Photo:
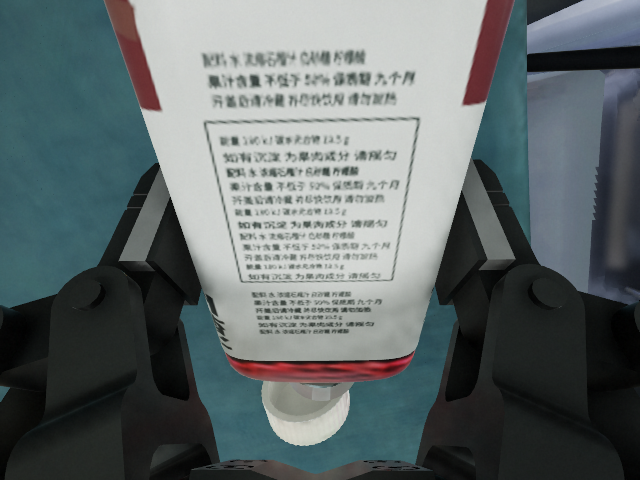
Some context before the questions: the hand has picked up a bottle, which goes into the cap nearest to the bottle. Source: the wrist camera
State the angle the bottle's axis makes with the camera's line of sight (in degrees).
32°

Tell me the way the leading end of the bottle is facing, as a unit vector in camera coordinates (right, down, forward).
[0.02, 0.82, 0.57]

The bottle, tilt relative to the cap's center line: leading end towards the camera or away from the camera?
Away

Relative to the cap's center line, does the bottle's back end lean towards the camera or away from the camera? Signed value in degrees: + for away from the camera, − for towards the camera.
-14

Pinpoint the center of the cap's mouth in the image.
[303, 381]

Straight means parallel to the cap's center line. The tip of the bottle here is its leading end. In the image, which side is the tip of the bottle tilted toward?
Left

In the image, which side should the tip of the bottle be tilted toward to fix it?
Right

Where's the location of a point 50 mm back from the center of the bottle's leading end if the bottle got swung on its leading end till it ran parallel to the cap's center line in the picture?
[302, 266]

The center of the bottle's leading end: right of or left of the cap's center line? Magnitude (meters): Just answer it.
Right, 0.0095 m

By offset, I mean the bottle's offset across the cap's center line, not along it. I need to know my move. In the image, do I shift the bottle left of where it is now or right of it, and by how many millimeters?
Left of it, 9.5 mm

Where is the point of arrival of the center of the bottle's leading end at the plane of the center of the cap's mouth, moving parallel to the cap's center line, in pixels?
[324, 378]

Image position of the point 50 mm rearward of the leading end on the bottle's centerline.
[319, 282]

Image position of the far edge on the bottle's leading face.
[314, 333]

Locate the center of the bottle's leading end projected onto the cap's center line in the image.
[300, 366]

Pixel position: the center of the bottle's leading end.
[321, 363]

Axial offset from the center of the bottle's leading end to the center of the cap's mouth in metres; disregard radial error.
0.0093 m
